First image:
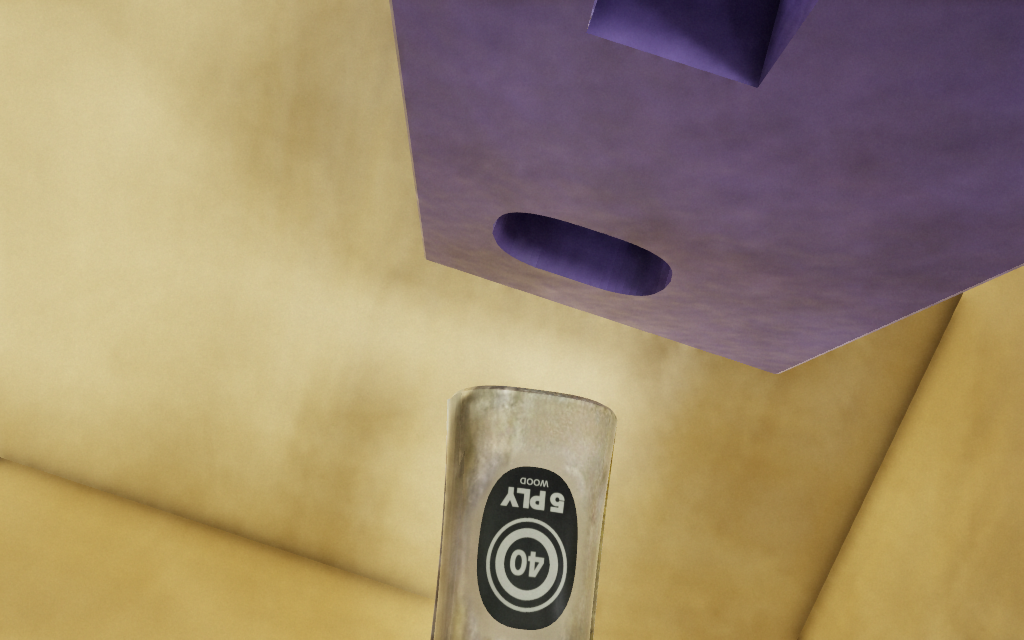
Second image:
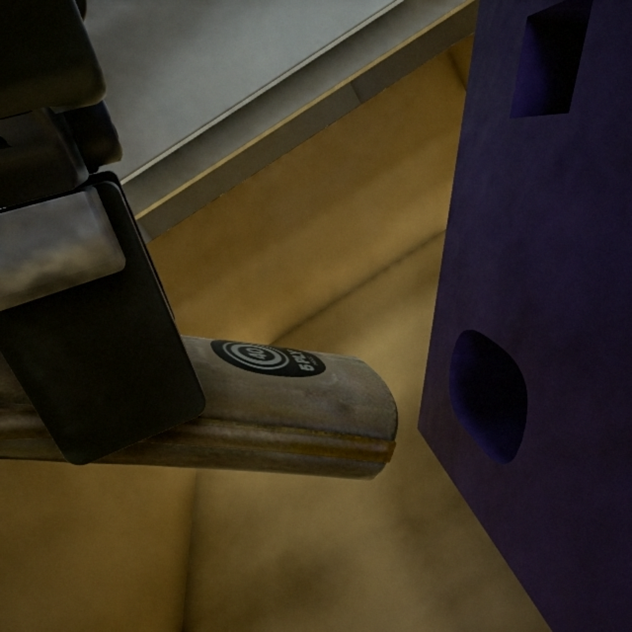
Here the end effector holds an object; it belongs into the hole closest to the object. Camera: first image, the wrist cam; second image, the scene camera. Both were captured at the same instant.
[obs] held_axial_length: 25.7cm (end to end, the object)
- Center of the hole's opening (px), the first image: (580, 257)
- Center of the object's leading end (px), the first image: (531, 411)
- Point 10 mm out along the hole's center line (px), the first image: (566, 301)
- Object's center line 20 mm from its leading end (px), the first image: (520, 510)
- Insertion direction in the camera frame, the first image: [0.31, -0.91, 0.27]
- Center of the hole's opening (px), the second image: (482, 392)
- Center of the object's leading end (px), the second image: (362, 414)
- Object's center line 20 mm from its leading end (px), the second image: (289, 406)
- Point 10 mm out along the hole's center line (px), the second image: (446, 393)
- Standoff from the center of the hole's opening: 32 mm
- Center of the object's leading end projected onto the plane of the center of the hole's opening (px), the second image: (479, 409)
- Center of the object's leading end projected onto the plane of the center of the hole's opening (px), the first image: (577, 265)

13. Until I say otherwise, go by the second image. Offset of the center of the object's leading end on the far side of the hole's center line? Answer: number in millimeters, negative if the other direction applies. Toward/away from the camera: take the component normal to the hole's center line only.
2

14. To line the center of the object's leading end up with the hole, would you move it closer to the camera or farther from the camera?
Closer

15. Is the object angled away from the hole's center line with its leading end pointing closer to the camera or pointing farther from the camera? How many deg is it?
16° farther

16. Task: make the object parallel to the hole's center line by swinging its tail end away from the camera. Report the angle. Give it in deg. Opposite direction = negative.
16

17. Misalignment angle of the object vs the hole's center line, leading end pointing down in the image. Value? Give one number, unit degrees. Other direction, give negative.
8

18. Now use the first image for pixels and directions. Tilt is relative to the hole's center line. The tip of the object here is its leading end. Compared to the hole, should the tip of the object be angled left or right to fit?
Right.

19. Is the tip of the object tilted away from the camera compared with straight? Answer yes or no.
yes

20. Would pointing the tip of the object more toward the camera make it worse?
No
